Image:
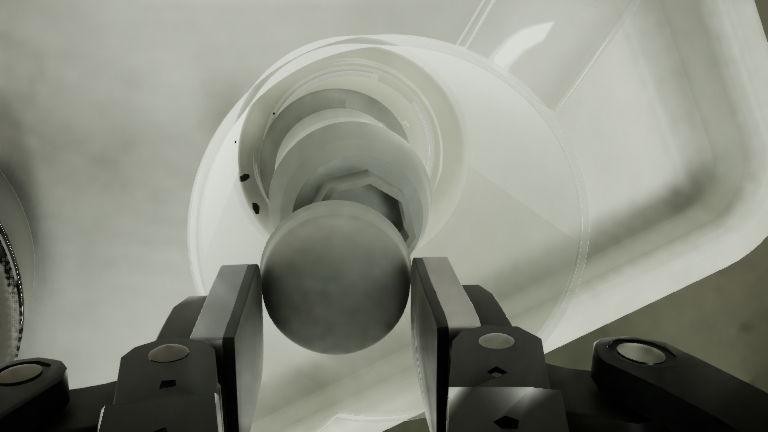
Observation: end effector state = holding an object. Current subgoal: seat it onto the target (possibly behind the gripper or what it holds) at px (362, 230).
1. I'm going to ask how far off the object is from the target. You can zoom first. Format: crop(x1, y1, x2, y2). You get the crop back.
crop(210, 80, 470, 340)
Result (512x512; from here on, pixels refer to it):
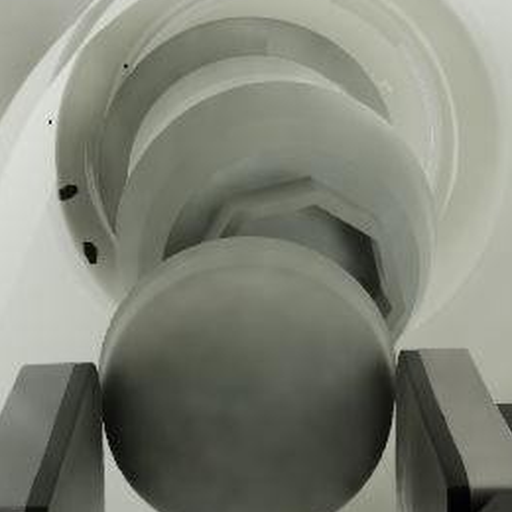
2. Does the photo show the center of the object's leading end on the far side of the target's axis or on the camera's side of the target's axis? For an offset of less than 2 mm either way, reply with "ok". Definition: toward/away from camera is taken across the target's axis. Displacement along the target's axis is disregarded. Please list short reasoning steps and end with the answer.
Leading end at [248, 381], target at [299, 296]
Gap along the axis ≈ 17.2 mm
Pushed straight on, it lands at [235, 328]
Its miss has a component of 10.5 px away from the camera
Scale that way ≈ 8.65 px/mm
Offset = 10.5 / 8.65 = 1.2 mm
=> ok
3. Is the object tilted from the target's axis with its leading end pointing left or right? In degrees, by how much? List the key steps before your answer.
Leading end at [248, 381]
10 mm back along its center line: [248, 416]
If it were straight, that would be at [257, 417]
The difference has a component of 8.3 px left
At about 10.7 px/mm, that's 8.3 / 10.7 = 0.8 mm
Its tail end leans asin(0.8 / 10) = 5° that way, so its leading end points right
=> 5° right
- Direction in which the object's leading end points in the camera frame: [-0.05, -0.26, 0.96]
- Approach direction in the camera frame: [-0.14, -0.27, 0.95]
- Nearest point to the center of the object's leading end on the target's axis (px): [319, 346]
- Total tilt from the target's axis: 5°
